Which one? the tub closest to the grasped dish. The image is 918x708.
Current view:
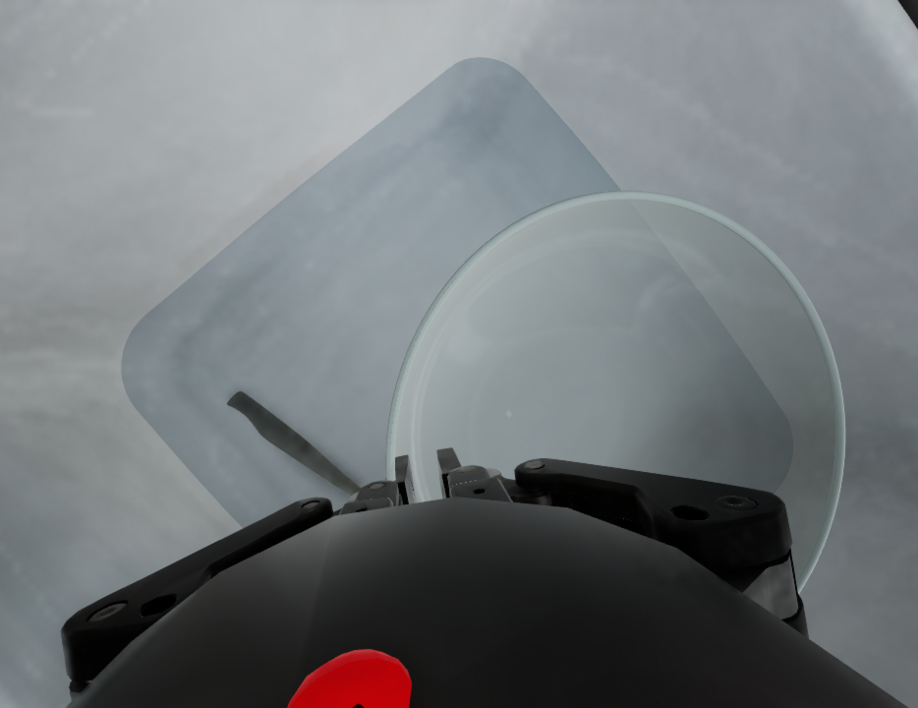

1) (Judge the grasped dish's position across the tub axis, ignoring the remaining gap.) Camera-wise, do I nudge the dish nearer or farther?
nearer
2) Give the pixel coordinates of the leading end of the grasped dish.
[551, 418]
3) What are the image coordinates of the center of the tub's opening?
[519, 415]
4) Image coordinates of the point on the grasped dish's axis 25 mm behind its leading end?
[578, 427]
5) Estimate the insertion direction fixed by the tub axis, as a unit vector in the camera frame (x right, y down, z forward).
[-0.18, 0.01, 0.98]
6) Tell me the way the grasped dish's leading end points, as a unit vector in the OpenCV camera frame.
[-0.19, -0.01, 0.98]
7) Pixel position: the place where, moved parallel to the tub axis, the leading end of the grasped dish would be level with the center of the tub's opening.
[548, 417]
